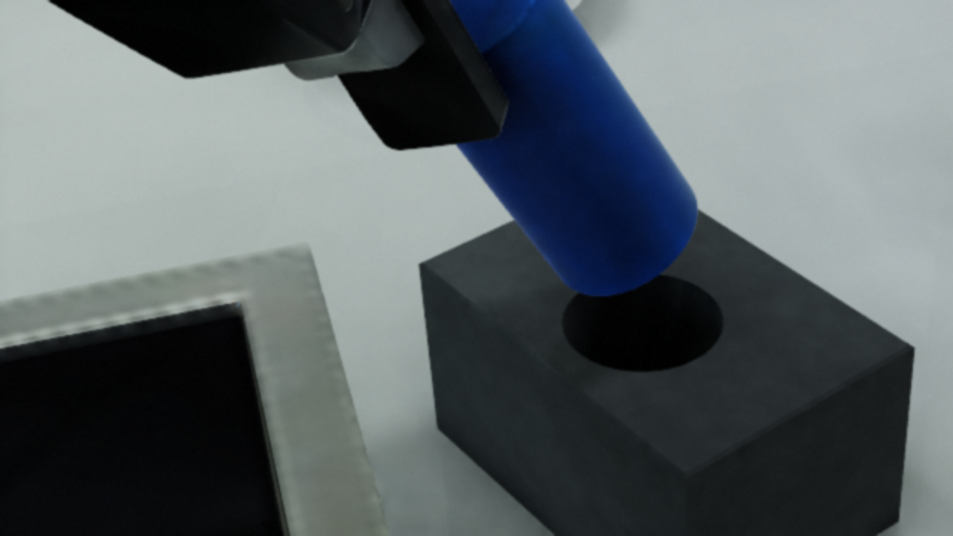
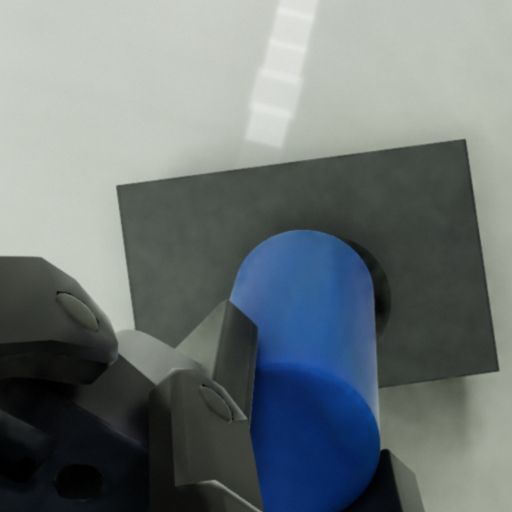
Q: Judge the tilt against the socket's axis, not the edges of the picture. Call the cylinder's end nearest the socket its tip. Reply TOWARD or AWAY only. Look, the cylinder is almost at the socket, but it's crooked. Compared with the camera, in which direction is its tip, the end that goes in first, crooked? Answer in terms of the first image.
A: AWAY
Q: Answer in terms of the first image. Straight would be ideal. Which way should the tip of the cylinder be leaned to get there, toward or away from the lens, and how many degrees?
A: Toward the lens, 12°
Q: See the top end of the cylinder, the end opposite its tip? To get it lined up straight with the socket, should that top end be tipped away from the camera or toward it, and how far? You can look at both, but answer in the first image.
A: Away from the camera, 12 degrees.
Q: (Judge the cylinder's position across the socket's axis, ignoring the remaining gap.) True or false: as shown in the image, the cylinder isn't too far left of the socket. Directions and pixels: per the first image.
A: False
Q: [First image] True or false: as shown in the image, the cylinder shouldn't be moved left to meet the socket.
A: True
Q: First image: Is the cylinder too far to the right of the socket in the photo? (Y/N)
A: N
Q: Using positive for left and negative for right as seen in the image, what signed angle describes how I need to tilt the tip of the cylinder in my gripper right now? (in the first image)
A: 25°
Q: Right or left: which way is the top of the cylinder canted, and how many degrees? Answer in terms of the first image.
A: Left, 25 degrees
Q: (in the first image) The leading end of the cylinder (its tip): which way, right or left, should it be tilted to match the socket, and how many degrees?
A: Left, 25°
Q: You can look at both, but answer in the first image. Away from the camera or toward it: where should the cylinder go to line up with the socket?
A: Toward it
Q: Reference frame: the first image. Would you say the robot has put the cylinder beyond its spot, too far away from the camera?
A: Yes
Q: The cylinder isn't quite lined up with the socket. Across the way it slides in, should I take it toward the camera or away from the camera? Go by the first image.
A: toward
